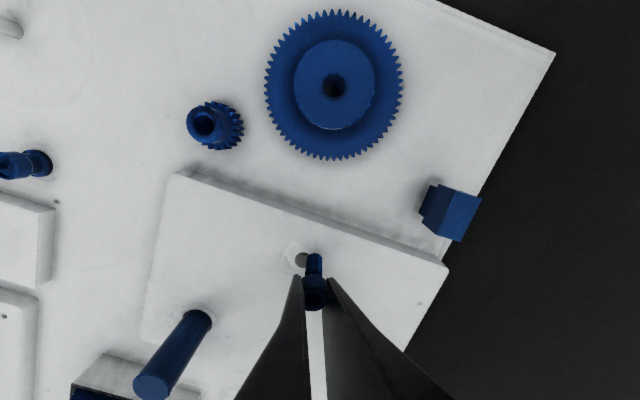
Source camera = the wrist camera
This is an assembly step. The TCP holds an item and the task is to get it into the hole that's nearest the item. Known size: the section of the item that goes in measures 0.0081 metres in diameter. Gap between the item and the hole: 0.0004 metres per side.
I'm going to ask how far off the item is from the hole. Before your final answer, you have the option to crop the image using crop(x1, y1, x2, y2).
crop(260, 210, 360, 310)
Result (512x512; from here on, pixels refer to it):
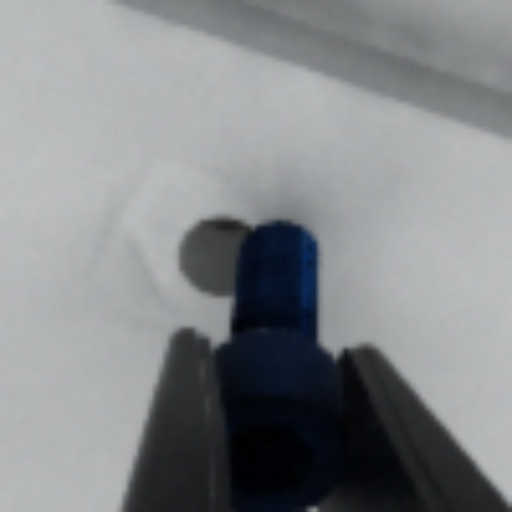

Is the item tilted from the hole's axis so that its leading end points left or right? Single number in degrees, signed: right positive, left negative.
-1

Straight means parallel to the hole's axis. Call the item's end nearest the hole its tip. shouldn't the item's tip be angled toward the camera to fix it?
no

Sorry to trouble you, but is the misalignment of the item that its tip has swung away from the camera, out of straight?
No

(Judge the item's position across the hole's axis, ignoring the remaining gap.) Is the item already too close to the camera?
Yes

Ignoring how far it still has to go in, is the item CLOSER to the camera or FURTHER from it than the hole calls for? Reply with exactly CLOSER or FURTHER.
CLOSER

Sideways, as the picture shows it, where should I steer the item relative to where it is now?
Further left
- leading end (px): (279, 251)
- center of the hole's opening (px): (221, 257)
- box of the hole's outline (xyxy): [178, 218, 265, 296]
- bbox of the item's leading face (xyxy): [239, 217, 319, 286]
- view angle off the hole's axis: 30 degrees
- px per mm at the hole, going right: 9.8
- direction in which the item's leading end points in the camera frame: [0.01, -0.33, 0.94]
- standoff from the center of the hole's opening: 2 mm
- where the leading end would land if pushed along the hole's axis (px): (279, 243)
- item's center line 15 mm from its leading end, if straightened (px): (272, 337)
